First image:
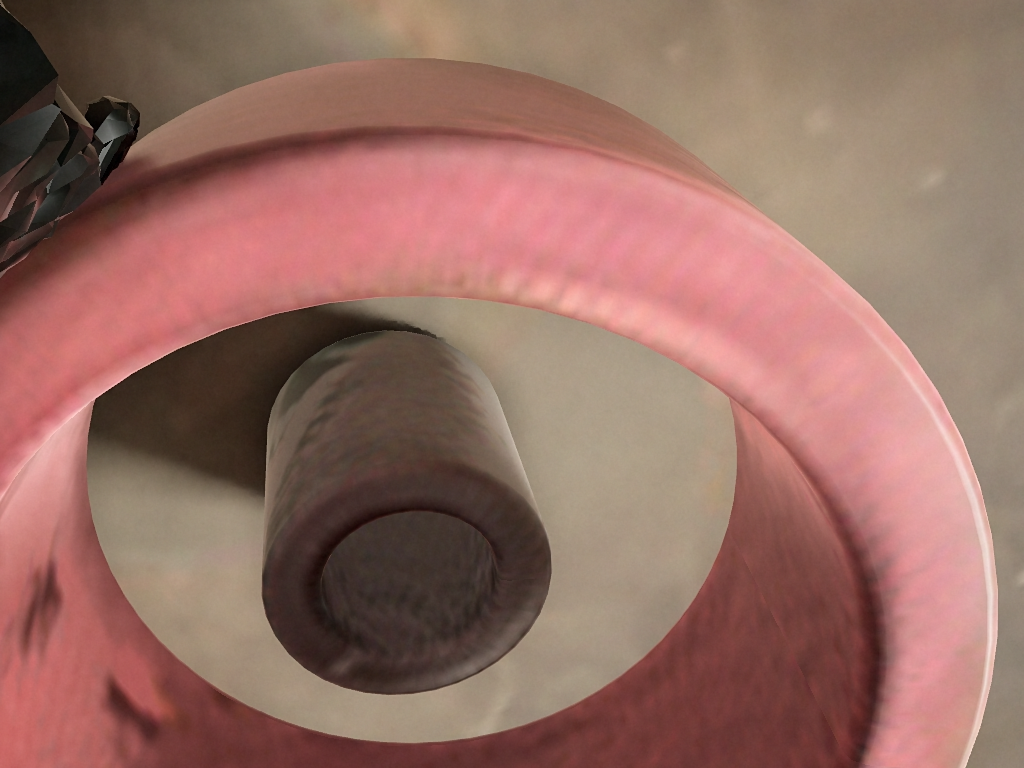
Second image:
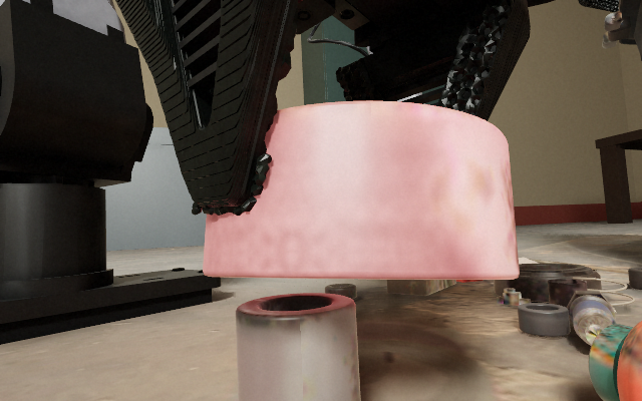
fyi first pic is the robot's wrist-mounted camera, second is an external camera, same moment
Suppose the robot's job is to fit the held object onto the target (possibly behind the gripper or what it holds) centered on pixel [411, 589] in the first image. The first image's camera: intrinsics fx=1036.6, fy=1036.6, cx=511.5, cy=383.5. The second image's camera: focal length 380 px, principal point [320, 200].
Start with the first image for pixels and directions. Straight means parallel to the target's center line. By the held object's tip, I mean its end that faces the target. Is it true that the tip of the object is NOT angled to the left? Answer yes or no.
yes
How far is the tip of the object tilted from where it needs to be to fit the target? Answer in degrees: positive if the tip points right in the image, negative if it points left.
+6°
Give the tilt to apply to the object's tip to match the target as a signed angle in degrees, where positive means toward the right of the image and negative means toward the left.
-6°
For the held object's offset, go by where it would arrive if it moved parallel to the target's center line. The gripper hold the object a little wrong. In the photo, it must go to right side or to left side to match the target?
Left side
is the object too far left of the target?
no
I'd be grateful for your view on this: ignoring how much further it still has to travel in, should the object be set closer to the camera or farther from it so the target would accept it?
farther
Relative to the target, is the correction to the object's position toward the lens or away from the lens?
Away from the lens
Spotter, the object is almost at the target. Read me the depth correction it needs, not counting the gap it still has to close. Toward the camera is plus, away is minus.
-14.2 mm
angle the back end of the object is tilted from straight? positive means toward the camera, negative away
+5°
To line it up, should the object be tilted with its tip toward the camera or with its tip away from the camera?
Tilt it 5° with its tip toward the camera.
